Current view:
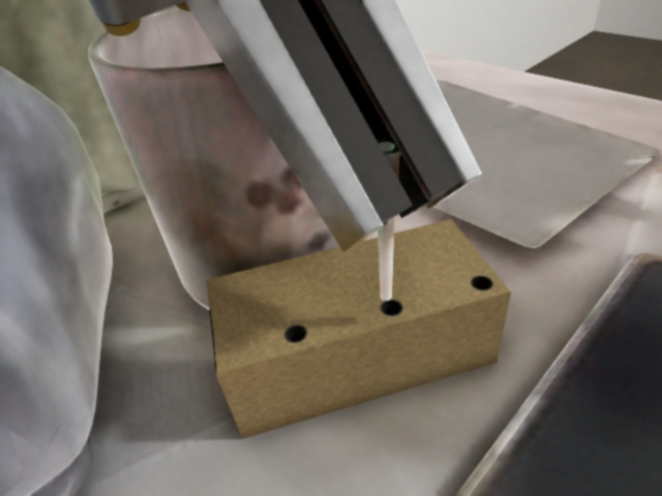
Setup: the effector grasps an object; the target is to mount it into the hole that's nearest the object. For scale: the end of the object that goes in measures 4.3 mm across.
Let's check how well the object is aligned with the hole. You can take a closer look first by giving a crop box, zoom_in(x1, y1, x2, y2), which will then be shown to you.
zoom_in(330, 180, 520, 370)
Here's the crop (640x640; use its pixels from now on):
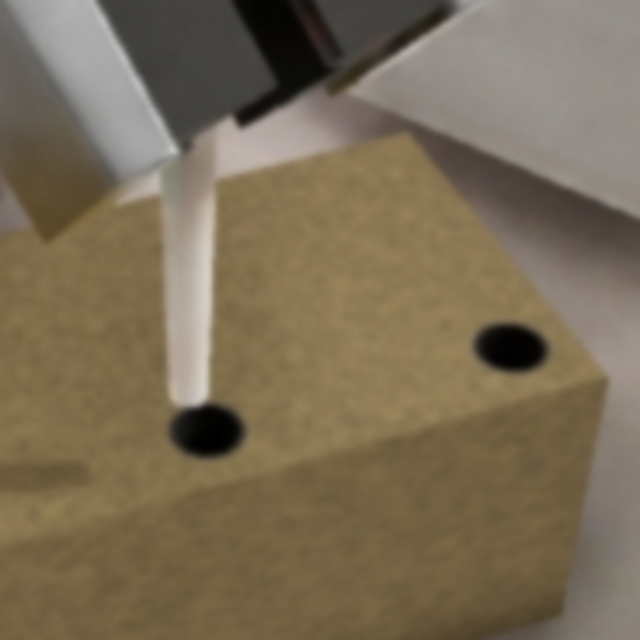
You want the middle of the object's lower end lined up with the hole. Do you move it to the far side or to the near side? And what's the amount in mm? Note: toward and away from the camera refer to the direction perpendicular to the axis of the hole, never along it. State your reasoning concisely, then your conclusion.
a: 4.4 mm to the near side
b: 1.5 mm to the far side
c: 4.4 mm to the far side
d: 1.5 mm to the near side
Bottom at (188, 393), hole at (207, 430)
Gap along the axis ≈ 9.4 mm
Pushed straight in, it lands at (191, 468)
Its miss has a component of 37.2 px to the near side
Scale that way ≈ 8.4 px/mm
Offset = 37.2 / 8.4 = 4.4 mm
So: c
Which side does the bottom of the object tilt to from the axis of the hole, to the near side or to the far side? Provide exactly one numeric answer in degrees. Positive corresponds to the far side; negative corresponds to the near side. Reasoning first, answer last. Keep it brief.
If it were straight, the object would be seen about 44° from end-on
It's seen about 42° from end-on
Its top leans 44 - 42 = 2° to the near side, so its bottom points to the far side
So: 2
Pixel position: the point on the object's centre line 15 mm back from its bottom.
(185, 263)
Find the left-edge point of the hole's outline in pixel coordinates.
(173, 431)
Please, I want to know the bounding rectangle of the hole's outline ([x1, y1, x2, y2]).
[174, 407, 240, 454]
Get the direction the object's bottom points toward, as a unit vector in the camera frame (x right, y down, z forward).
[0.09, 0.74, 0.66]
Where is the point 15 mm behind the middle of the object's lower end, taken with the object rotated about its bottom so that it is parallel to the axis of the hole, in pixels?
(184, 258)
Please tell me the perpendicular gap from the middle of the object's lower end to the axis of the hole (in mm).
4.7
